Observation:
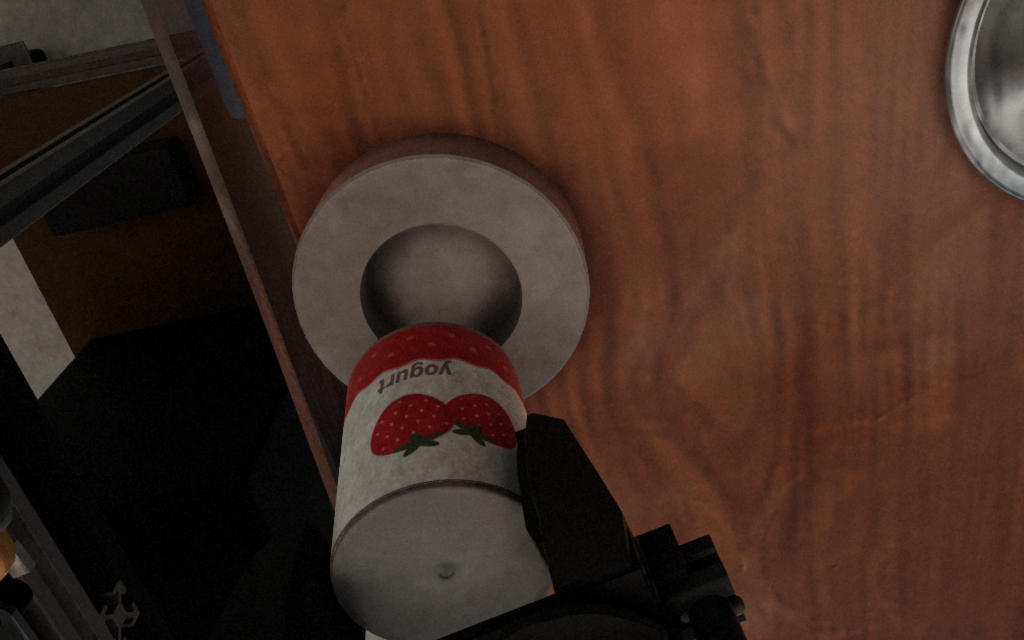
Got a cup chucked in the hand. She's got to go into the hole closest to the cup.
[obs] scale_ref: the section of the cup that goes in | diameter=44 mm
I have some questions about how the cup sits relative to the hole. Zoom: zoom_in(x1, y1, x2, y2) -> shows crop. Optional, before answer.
zoom_in(170, 60, 720, 610)
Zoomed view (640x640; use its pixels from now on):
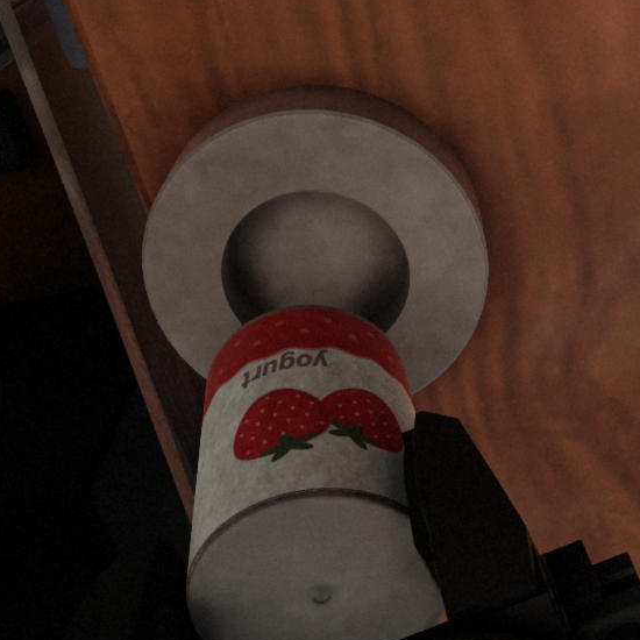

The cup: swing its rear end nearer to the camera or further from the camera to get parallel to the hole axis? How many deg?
0 deg

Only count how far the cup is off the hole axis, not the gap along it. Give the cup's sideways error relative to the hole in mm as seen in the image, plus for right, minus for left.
+1.9 mm

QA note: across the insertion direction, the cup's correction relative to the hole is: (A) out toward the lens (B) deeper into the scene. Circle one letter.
A

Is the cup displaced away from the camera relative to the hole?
Yes

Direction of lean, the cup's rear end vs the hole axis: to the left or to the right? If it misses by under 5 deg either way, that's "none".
Right
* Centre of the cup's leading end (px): [307, 388]
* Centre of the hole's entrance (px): [315, 278]
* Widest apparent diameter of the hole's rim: 189 px
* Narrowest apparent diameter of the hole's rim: 166 px
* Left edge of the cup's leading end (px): [207, 380]
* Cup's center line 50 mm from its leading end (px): [318, 553]
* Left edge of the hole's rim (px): [221, 263]
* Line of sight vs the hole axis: 28 deg
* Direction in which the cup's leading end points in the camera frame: [-0.12, -0.51, 0.85]
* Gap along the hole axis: 28.6 mm
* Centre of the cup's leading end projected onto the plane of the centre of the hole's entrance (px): [316, 322]
